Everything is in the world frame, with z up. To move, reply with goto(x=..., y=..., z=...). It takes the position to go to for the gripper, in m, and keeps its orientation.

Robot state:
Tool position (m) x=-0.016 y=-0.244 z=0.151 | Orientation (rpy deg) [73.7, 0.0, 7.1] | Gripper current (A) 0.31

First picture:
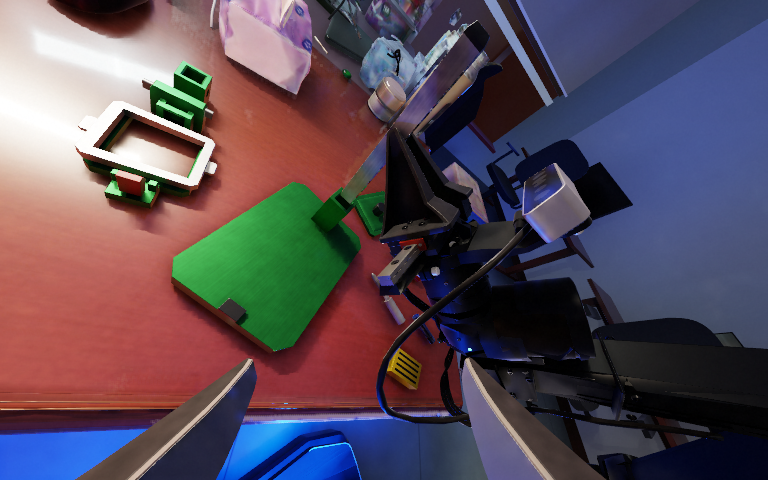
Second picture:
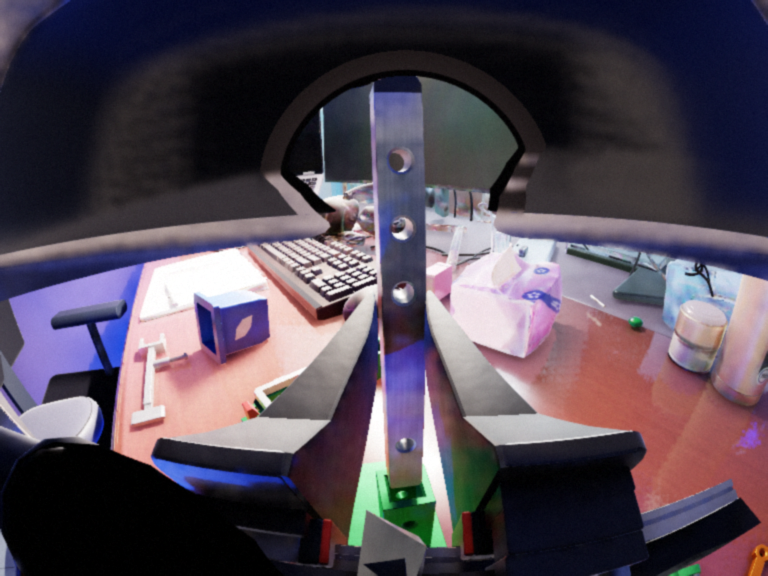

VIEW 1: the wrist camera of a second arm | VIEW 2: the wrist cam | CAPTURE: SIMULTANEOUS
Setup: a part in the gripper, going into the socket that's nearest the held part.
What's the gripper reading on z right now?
0.151
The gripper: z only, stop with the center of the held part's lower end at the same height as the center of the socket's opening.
goto(x=-0.016, y=-0.244, z=0.144)
